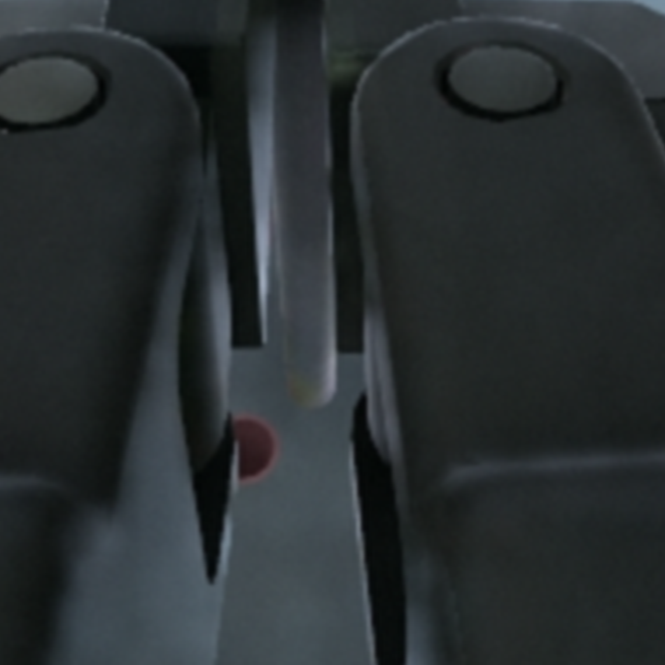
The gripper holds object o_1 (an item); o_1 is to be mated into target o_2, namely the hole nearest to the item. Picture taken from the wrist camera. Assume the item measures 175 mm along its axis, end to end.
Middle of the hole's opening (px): [243, 448]
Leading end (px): [311, 388]
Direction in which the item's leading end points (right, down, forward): [0.01, 0.56, 0.83]
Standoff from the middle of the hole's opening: 11.2 mm
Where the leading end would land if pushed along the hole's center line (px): [313, 426]
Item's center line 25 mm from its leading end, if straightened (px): [306, 284]
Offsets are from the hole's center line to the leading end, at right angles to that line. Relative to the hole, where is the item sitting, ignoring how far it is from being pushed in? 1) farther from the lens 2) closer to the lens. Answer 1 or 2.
1
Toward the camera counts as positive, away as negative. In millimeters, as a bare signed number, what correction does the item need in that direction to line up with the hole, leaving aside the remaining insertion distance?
2.0
